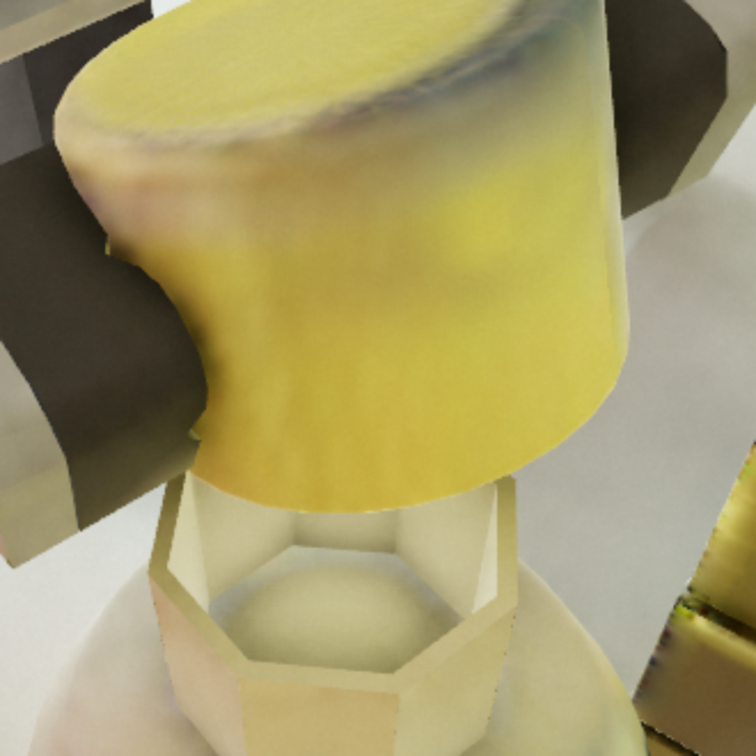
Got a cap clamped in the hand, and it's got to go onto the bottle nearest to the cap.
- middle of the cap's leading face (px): (384, 367)
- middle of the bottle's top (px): (333, 524)
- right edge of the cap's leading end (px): (628, 329)
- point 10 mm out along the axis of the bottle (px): (334, 439)
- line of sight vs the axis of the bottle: 35°
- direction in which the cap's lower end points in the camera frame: [0.26, 0.77, 0.58]
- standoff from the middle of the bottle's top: 0.81 cm
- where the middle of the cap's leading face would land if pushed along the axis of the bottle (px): (379, 437)
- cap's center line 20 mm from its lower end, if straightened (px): (397, 137)
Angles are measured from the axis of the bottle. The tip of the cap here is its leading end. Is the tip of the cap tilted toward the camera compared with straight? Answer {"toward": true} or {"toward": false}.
{"toward": true}
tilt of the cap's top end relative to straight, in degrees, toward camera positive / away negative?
-13°
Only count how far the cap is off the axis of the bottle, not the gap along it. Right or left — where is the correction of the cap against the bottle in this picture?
Left
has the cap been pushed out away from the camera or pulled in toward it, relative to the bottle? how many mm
pushed out away from the camera, 8.5 mm
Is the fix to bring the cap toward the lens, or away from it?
Toward the lens, 8.5 mm.
